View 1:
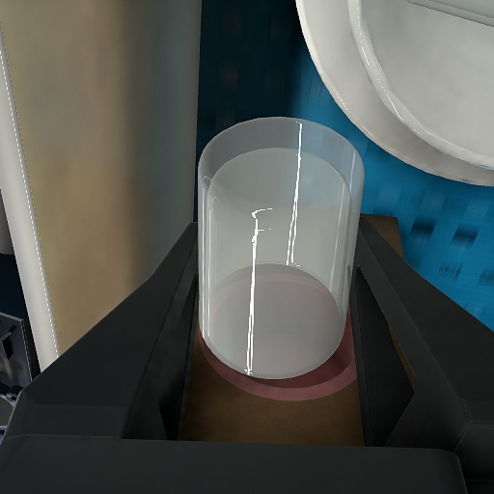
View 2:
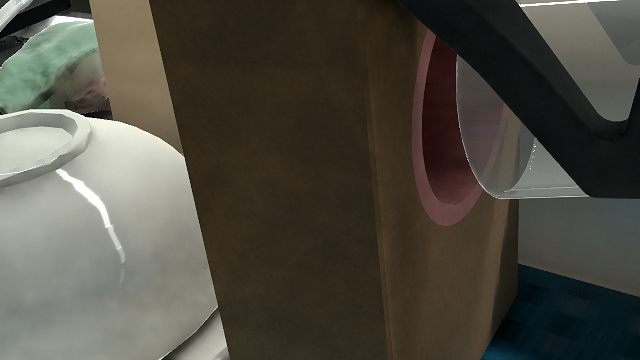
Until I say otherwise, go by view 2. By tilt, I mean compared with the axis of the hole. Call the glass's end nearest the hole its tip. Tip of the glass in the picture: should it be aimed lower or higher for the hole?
higher
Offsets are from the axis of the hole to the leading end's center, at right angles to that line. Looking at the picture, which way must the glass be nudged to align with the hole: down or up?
Down
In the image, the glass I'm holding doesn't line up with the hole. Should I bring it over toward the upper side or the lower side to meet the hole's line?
lower
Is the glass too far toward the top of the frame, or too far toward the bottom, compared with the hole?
Too far toward the top
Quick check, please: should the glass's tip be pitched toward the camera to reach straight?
Yes
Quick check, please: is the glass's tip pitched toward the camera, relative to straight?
No
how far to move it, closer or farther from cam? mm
closer, 4 mm
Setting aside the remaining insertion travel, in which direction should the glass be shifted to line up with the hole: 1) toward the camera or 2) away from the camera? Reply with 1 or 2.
1
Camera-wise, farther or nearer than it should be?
Farther
